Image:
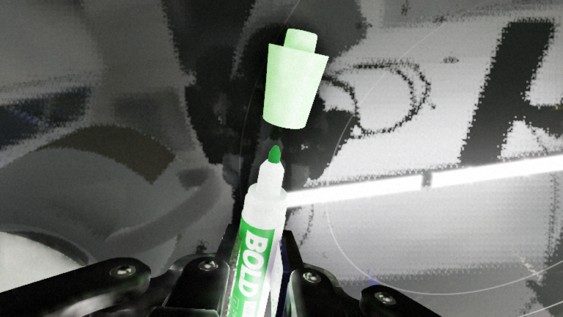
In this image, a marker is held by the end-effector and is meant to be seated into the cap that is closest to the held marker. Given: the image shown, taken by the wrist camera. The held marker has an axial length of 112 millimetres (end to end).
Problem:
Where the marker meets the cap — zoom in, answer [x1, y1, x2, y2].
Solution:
[220, 90, 360, 230]
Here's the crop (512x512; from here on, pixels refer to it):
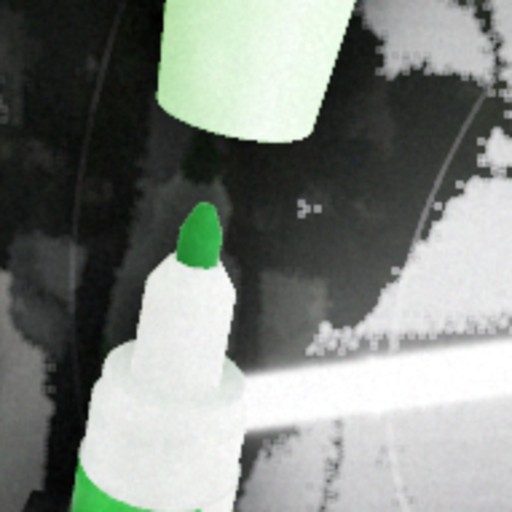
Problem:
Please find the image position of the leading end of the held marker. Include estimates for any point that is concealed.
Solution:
[206, 204]
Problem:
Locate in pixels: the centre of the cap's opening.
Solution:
[234, 112]
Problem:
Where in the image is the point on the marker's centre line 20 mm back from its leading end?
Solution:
[174, 379]
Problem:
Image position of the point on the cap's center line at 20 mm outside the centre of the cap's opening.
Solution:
[197, 292]
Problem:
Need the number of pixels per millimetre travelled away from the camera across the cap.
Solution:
2.9
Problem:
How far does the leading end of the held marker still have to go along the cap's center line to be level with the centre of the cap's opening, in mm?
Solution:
9.1 mm
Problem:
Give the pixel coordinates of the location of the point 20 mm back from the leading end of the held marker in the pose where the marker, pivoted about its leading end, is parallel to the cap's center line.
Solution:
[172, 372]
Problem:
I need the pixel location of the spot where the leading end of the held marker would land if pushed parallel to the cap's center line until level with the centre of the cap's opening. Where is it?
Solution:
[224, 116]
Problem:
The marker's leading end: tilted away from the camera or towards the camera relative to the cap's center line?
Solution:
Away
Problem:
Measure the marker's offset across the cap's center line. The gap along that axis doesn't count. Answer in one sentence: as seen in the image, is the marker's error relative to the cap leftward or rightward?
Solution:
Its error is leftward.
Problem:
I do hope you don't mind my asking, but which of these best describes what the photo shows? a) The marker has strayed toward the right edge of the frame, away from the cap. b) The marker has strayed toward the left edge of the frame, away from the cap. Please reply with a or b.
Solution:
b
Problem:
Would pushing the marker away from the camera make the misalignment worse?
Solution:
No
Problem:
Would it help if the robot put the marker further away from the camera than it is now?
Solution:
Yes
